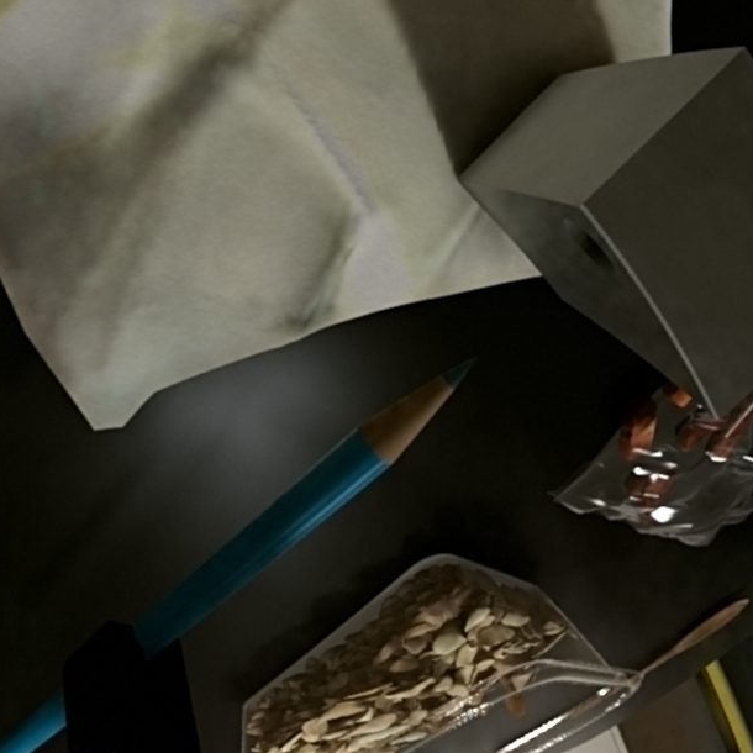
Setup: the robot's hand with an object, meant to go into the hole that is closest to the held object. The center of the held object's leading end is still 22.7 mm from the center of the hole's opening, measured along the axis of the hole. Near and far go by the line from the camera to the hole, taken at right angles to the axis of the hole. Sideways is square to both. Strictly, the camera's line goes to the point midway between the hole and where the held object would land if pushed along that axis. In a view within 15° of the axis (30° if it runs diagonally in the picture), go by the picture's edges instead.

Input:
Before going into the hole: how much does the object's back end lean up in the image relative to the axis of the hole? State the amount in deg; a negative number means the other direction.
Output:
2

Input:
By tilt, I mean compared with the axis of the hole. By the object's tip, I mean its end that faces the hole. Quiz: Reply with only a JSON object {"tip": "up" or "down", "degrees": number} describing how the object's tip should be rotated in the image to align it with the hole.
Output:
{"tip": "up", "degrees": 2}

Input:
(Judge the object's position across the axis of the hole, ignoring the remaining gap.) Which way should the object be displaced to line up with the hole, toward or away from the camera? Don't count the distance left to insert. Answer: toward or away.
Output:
away

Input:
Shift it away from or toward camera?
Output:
Away
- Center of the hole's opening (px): (590, 247)
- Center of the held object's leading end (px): (479, 354)
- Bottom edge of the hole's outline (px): (615, 275)
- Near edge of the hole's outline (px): (595, 241)
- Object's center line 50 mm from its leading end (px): (240, 559)
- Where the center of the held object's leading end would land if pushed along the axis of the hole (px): (593, 247)
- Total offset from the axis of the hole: 0.0017 m
